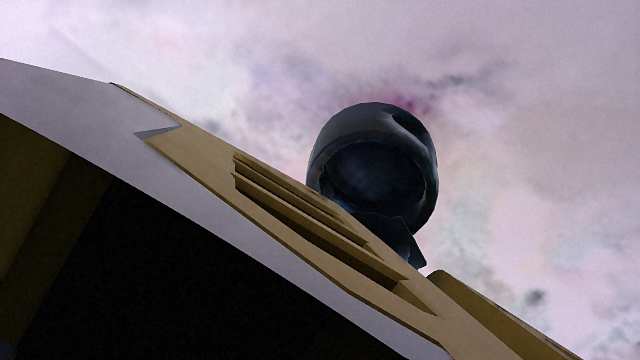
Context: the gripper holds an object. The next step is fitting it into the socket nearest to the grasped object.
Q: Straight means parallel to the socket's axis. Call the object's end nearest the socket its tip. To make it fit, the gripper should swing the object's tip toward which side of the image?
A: Left
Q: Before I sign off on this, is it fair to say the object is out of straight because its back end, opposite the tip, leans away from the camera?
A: Yes
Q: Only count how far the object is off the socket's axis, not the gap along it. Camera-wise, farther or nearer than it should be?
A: Farther
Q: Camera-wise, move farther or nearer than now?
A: Nearer
